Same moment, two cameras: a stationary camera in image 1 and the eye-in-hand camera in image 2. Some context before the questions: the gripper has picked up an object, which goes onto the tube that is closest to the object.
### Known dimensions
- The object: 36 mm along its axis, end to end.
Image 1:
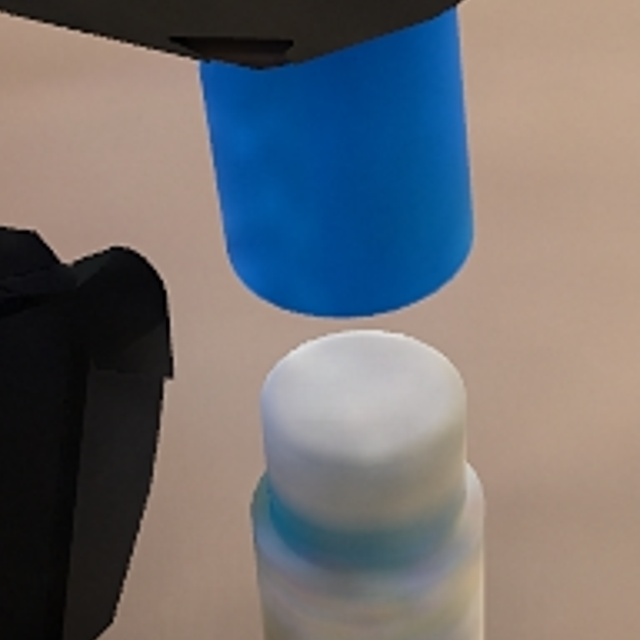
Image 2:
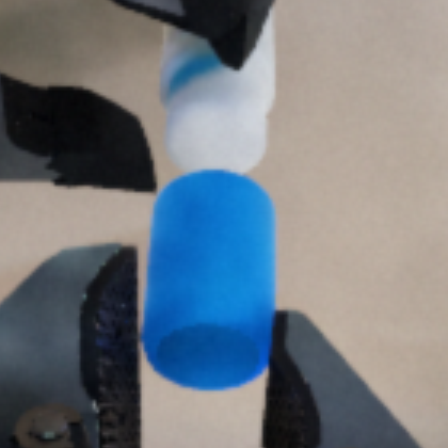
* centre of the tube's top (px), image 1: [363, 391]
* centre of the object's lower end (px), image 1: [351, 238]
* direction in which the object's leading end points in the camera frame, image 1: [-0.03, 0.72, 0.69]
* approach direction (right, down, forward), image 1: [-0.08, 0.71, 0.69]
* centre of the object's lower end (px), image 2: [213, 215]
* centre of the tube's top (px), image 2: [215, 146]
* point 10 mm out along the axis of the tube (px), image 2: [214, 179]
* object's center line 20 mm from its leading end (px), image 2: [210, 289]
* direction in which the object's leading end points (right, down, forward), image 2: [0.06, -0.74, 0.67]
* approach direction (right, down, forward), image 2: [0.05, -0.77, 0.63]
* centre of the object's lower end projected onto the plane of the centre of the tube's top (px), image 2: [215, 144]
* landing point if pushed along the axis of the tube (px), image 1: [358, 389]

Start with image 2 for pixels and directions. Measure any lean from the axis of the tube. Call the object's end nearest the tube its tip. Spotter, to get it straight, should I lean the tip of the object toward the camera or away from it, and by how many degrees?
Toward the camera, 2.9°

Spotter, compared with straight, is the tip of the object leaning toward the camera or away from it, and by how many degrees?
Away from the camera, 2.9°

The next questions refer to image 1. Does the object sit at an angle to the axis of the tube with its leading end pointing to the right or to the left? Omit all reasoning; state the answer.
right
